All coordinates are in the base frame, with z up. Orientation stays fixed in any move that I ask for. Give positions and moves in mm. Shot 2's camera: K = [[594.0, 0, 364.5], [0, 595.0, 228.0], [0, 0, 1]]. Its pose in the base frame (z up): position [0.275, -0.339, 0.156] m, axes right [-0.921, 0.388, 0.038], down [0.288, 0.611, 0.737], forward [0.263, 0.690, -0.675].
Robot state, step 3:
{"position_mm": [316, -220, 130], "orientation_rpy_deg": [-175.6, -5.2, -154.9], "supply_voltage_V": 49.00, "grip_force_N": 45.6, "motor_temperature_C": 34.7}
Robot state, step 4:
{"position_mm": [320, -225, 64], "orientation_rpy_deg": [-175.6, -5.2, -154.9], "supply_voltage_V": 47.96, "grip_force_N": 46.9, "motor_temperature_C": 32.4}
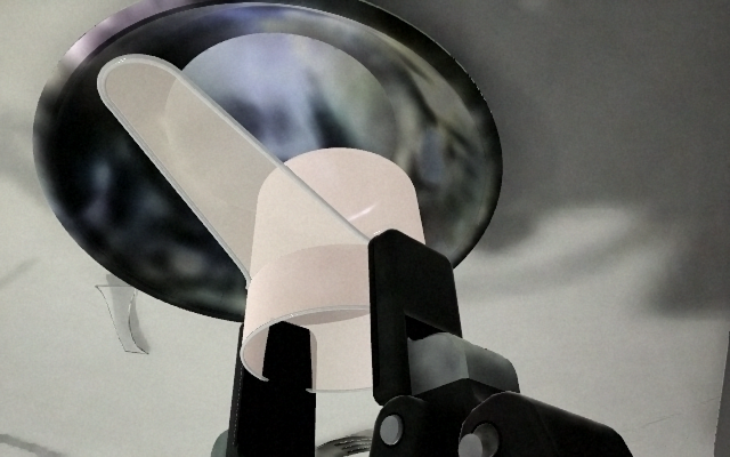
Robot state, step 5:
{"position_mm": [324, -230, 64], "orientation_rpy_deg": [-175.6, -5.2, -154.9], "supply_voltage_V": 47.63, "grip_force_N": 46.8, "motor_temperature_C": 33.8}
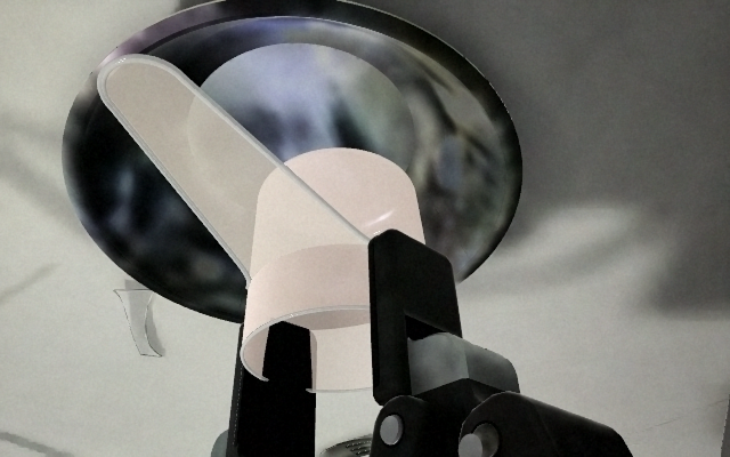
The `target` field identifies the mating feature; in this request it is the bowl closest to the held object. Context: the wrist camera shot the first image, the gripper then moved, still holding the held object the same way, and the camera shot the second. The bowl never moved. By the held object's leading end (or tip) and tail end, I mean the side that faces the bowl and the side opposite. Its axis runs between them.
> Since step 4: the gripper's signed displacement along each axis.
[4, -5, 0]
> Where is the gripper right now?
[324, -230, 64]
